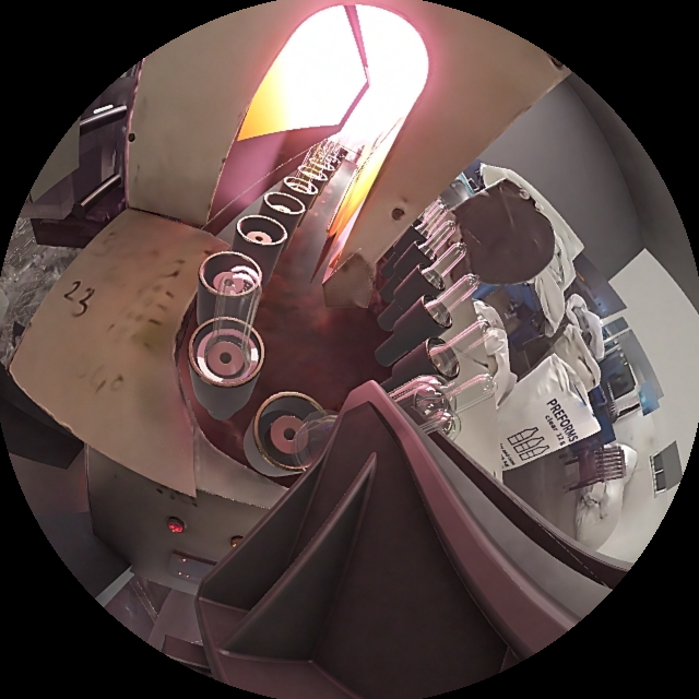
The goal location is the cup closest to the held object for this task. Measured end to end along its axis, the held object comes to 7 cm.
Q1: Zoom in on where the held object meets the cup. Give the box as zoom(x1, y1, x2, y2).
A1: zoom(190, 350, 470, 630)
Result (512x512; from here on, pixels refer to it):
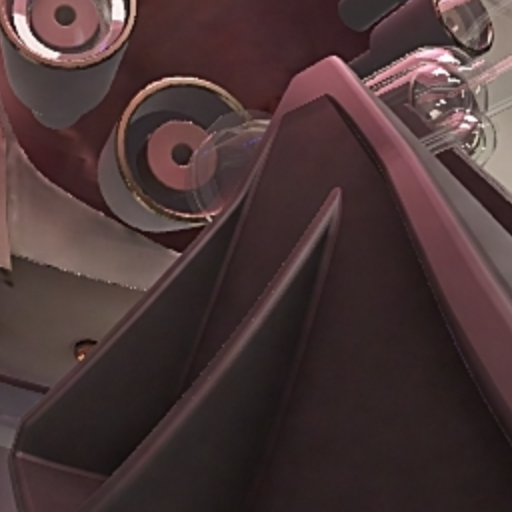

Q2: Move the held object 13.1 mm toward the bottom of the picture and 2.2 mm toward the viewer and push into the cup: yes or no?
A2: No. That move goes the wrong way. Swing the held object's back end 9° toward the viewer, pivoting on its leading end. Move the held object 13.1 mm toward the top of the picture and 2.2 mm toward the viewer. Then push it straight in.
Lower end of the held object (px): x=231, y=187
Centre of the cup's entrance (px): x=192, y=148
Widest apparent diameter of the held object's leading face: 103 px
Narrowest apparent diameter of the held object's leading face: 87 px
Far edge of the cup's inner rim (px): x=245, y=121
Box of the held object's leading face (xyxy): [184, 138, 274, 237]
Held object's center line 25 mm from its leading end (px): x=294, y=162
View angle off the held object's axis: 32°
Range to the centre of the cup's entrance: 11.5 cm
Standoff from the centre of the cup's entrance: 4.2 mm
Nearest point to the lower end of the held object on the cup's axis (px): x=197, y=144
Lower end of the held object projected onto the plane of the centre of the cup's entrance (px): x=225, y=189
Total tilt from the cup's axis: 9°
